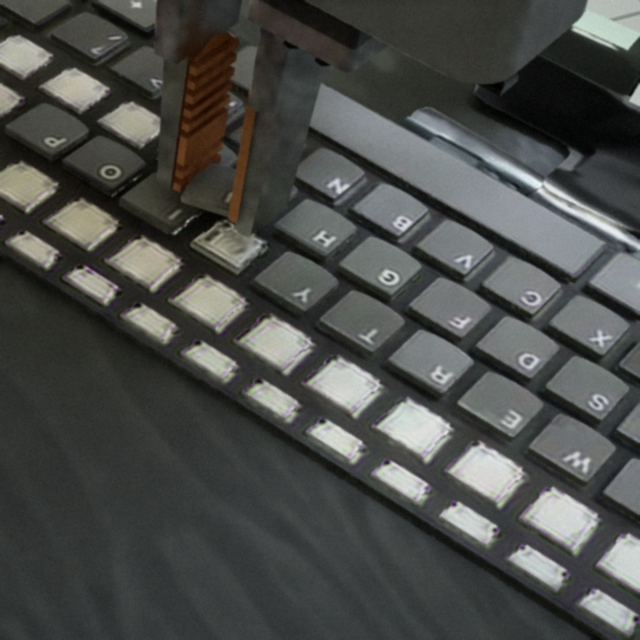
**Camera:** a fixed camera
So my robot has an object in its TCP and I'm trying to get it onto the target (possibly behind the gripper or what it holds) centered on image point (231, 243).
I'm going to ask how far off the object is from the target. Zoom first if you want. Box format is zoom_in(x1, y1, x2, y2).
zoom_in(140, 130, 310, 300)
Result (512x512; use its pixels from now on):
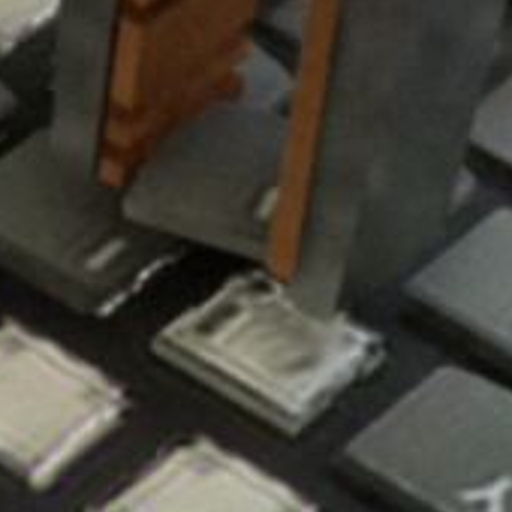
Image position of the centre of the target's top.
(274, 340)
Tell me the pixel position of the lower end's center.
(245, 188)
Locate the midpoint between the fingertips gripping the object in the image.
(248, 190)
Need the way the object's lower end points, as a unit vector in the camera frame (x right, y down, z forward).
[-0.15, 0.72, 0.68]
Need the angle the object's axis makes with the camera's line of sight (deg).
50
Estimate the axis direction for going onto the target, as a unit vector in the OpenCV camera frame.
[-0.16, 0.71, 0.68]
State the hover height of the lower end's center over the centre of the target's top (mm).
8
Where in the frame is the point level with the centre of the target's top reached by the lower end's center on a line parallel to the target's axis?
(233, 263)
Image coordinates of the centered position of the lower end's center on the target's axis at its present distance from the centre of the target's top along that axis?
(287, 265)
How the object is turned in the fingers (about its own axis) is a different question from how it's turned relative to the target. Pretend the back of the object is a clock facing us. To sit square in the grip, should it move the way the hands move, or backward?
It should move the way the hands move, 18°.
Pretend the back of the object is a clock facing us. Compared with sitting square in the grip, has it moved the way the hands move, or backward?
It has moved backward, 18°.
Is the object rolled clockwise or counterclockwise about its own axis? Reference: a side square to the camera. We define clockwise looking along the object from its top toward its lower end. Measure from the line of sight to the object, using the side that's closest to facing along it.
Clockwise
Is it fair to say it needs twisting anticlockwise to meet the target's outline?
No
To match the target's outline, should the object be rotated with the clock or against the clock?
with
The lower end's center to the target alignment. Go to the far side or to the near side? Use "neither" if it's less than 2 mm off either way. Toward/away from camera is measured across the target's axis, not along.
Near side
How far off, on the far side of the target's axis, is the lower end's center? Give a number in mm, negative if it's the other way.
8
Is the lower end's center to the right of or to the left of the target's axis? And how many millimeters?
4 mm left
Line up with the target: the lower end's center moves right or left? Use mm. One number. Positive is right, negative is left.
4
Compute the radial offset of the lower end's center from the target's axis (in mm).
9
